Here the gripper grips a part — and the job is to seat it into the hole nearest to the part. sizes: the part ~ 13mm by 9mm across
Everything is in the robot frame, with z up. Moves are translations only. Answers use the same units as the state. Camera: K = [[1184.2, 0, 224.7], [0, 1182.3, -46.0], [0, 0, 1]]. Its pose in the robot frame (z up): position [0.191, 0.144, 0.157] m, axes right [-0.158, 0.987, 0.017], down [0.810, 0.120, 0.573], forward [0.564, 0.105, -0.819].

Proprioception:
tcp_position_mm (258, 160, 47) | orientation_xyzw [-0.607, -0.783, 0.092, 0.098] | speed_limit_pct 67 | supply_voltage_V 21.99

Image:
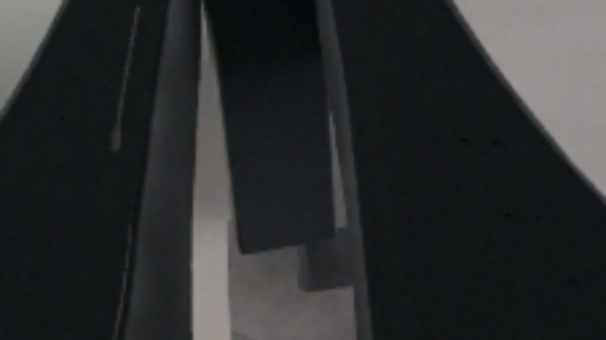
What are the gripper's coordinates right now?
(258, 160, 47)
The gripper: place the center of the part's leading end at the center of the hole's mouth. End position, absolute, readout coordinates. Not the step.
(267, 171, 43)
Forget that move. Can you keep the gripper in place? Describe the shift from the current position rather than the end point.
(0, 0, 0)
